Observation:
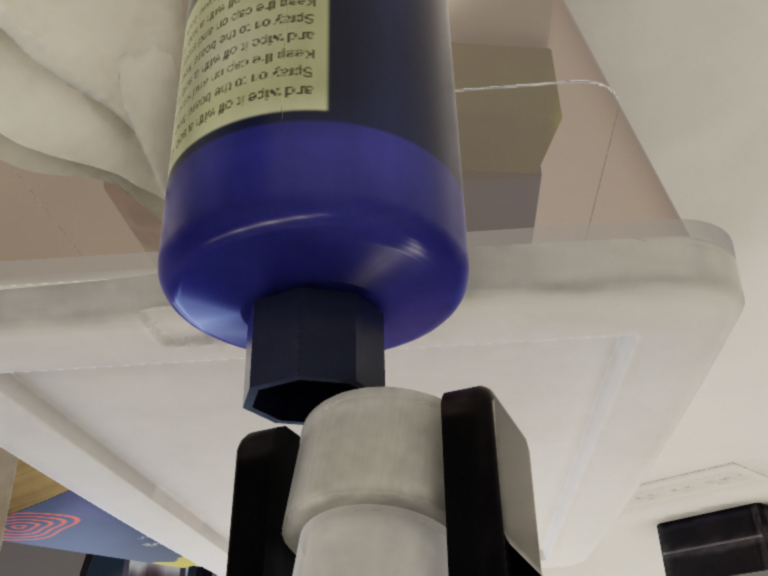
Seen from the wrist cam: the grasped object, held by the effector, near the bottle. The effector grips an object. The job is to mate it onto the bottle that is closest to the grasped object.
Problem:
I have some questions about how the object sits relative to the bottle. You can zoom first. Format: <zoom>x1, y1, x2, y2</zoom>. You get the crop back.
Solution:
<zoom>220, 146, 650, 576</zoom>
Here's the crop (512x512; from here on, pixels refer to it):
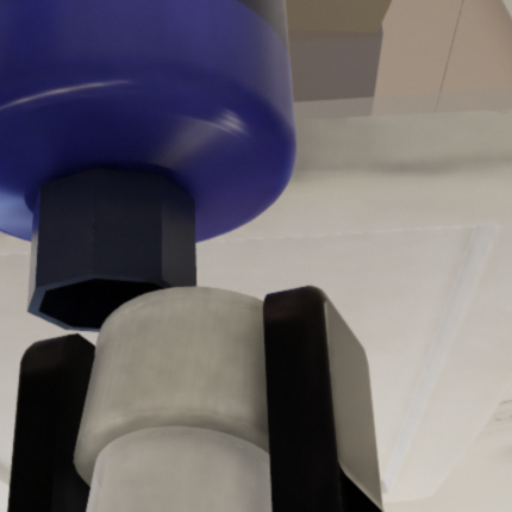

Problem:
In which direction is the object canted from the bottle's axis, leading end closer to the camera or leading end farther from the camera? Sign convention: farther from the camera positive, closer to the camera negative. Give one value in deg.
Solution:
19

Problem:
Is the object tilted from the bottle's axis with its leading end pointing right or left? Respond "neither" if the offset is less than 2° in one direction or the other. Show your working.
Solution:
Leading end at [206, 358]
10 mm back along its center line: [198, 426]
If it were straight, that would be at [208, 438]
The difference has a component of 11.4 px left
At about 8.34 px/mm, that's 11.4 / 8.34 = 1.4 mm
Its tail end leans asin(1.4 / 10) = 8° that way, so its leading end points right
Answer: right

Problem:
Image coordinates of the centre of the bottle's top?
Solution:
[111, 306]

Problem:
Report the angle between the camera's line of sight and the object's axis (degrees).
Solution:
54

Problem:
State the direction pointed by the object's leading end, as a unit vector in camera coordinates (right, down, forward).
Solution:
[0.10, -0.67, 0.73]

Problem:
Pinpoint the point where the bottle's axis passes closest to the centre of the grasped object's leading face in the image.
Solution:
[110, 359]

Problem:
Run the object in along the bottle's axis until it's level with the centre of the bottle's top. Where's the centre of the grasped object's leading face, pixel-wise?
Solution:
[204, 305]

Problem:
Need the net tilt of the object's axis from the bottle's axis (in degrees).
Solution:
20
